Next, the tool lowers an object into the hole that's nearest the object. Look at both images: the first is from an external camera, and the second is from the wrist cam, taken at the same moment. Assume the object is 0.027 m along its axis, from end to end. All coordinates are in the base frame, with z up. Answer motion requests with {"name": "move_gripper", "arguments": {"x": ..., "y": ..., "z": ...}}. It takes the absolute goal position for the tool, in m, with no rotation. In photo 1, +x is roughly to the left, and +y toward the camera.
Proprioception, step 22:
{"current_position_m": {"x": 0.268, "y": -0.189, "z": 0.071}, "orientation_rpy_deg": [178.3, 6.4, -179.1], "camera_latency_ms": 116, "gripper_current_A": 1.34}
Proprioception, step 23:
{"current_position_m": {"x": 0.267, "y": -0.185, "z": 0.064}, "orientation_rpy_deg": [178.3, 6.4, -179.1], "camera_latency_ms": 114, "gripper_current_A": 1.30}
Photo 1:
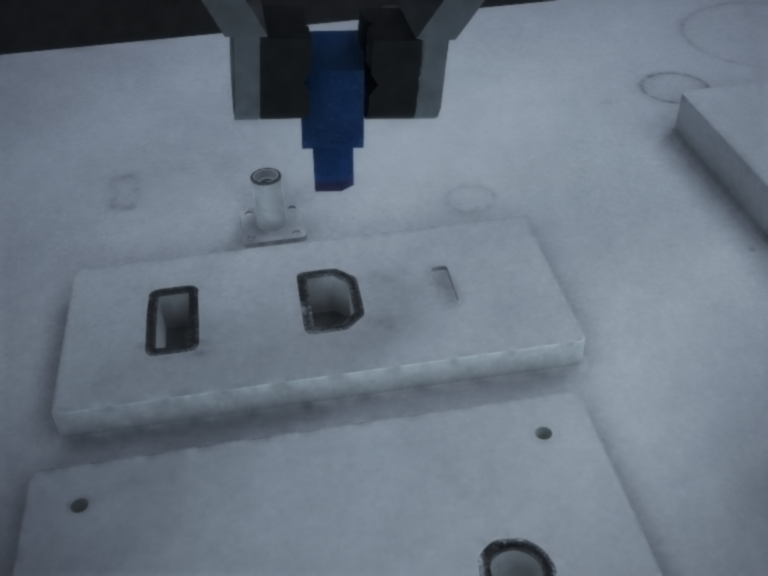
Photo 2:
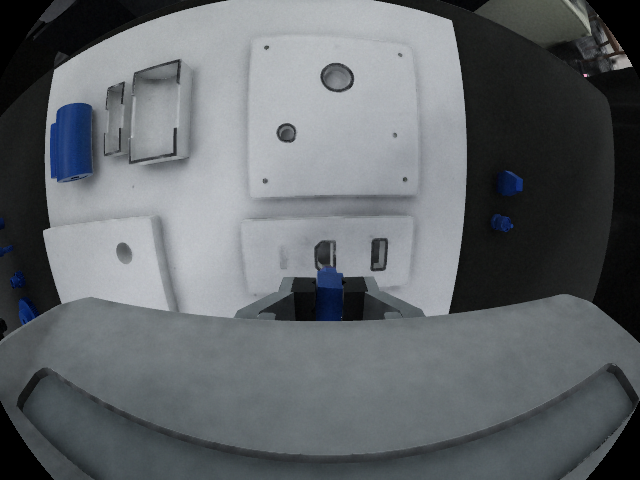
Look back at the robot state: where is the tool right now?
{"x": 0.267, "y": -0.185, "z": 0.064}

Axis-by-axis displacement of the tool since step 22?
{"x": -0.001, "y": 0.004, "z": -0.007}
